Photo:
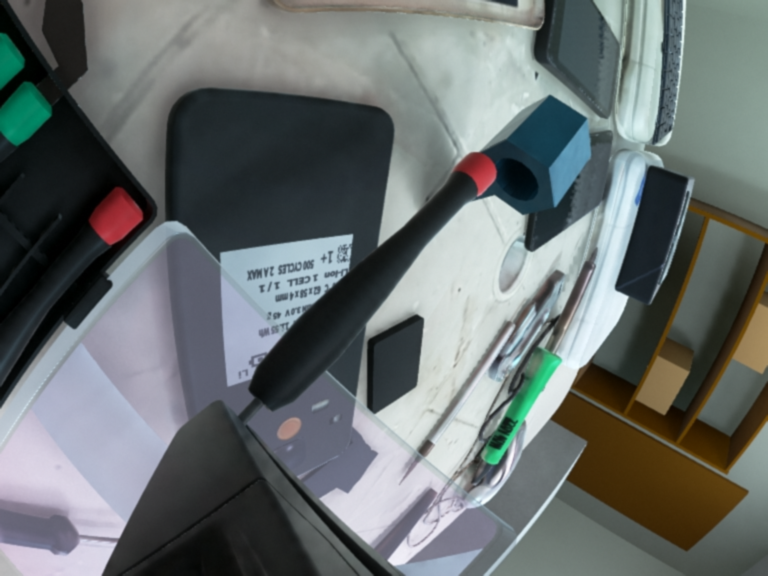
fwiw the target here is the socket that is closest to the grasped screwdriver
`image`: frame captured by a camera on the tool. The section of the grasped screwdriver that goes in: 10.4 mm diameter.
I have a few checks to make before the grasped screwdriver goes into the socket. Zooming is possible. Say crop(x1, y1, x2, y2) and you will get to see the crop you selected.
crop(380, 70, 610, 300)
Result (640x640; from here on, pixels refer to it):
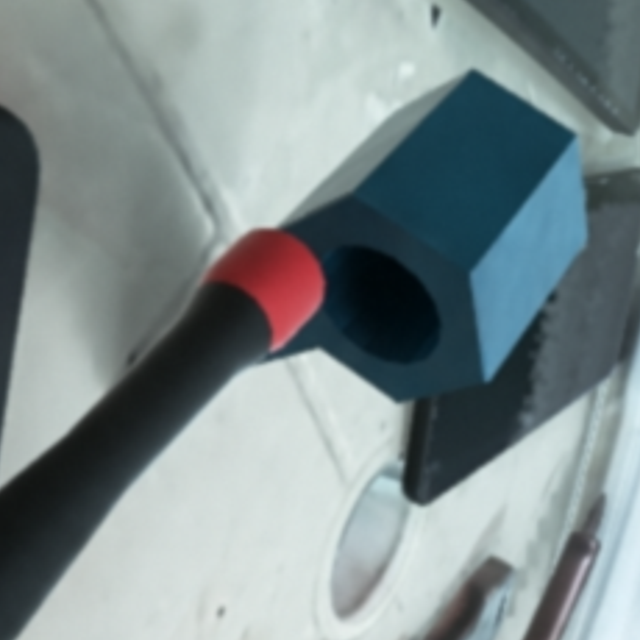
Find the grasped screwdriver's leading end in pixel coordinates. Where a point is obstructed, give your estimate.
(280,270)
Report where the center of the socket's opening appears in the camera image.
(377,306)
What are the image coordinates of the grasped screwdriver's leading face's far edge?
(255,300)
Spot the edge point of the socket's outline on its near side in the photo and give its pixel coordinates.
(412,271)
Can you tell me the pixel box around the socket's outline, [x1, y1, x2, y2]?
[316, 245, 441, 363]
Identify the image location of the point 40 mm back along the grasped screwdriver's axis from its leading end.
(51,510)
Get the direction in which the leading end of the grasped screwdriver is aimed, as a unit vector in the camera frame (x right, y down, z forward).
[0.59, -0.65, 0.47]
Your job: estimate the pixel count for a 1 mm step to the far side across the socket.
5.9
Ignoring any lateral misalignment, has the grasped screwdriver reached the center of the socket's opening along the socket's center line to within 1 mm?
No
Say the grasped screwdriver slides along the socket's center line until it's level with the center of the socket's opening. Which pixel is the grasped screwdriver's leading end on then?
(327,221)
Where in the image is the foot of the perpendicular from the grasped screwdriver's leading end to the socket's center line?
(333,357)
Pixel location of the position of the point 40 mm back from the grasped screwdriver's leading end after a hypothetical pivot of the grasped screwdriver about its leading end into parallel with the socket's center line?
(20,541)
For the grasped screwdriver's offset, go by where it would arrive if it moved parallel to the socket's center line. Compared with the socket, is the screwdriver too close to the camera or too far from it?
Too close
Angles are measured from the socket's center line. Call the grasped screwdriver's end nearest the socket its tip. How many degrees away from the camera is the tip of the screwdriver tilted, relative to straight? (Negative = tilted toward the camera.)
11.5°
